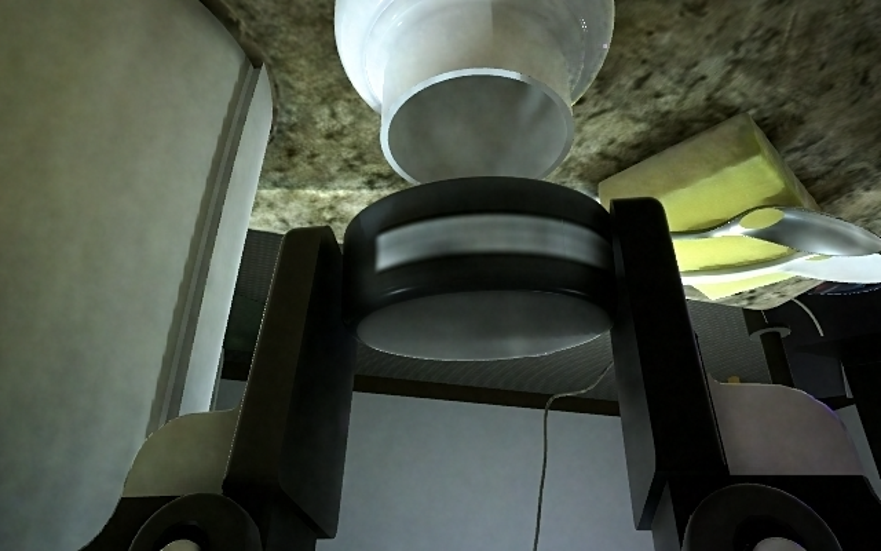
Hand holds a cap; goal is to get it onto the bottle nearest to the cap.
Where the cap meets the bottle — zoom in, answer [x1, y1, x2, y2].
[310, 0, 710, 400]
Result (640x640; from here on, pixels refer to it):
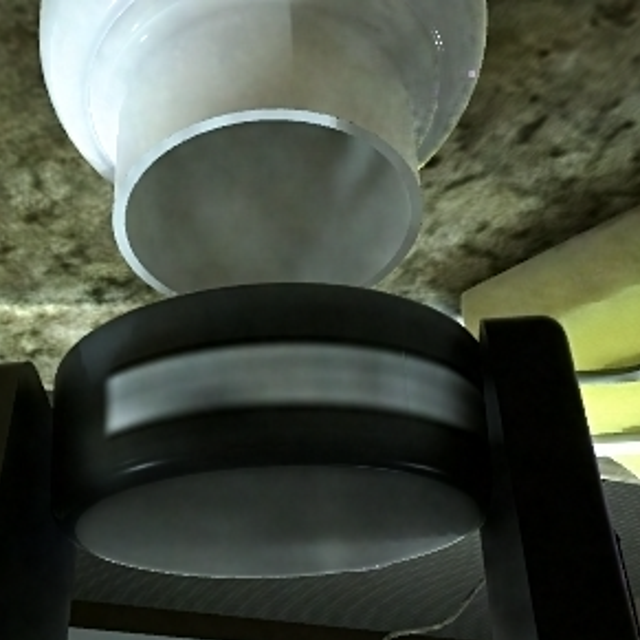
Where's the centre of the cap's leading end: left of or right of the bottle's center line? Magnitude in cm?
0.0 cm
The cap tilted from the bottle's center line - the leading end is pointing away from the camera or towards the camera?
Towards
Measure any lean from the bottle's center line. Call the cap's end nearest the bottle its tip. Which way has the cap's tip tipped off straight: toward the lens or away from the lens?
Toward the lens, by 7°.
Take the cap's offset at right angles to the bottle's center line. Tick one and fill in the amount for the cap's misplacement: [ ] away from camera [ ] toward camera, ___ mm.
Away from camera, 2 mm
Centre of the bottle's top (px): (266, 228)
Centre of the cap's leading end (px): (267, 386)
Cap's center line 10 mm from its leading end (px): (272, 486)
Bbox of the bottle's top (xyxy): [114, 107, 422, 318]
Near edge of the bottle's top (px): (263, 108)
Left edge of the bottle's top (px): (113, 235)
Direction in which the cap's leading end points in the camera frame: [-0.02, -0.93, 0.36]
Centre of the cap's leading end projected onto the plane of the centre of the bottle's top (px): (262, 238)
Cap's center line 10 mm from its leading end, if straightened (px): (270, 481)
